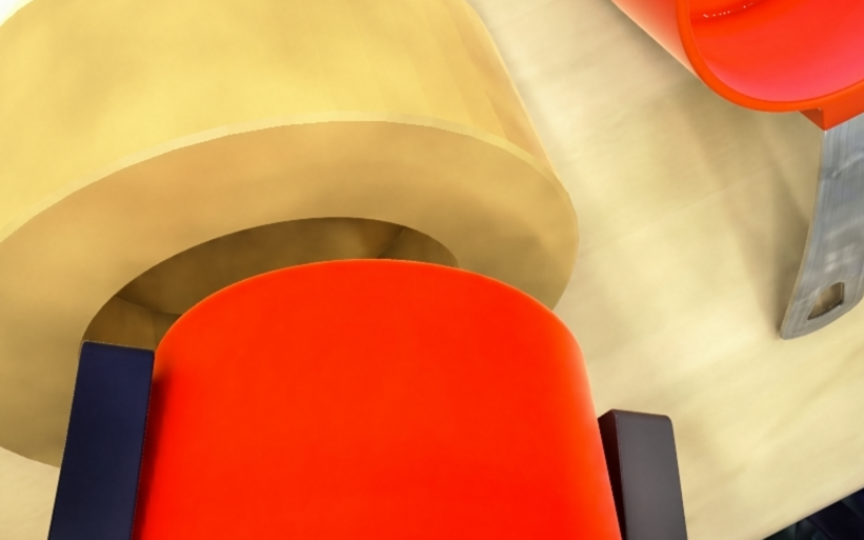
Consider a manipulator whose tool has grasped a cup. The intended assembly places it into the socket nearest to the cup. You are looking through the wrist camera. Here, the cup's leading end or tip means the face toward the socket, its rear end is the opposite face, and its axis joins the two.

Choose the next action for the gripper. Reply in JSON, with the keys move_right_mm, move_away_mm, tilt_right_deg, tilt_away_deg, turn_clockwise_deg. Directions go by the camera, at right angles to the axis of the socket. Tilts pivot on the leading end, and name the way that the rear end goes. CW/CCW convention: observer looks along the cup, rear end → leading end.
{"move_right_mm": -10.0, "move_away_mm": 10.0, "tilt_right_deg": 14, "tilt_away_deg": 2, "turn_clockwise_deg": 0}
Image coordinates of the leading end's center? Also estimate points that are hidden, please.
(368, 366)
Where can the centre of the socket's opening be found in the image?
(280, 338)
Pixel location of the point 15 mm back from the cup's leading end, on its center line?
(368, 487)
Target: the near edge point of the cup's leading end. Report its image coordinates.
(349, 248)
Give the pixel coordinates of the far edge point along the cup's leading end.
(382, 450)
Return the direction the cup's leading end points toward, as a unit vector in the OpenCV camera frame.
[-0.01, -0.79, 0.62]
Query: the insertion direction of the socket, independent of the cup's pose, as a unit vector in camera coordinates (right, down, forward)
[-0.26, -0.77, 0.58]
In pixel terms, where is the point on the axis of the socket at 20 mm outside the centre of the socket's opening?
(312, 476)
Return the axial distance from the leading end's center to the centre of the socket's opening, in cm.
1.26
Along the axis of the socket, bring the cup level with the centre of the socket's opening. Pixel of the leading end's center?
(344, 281)
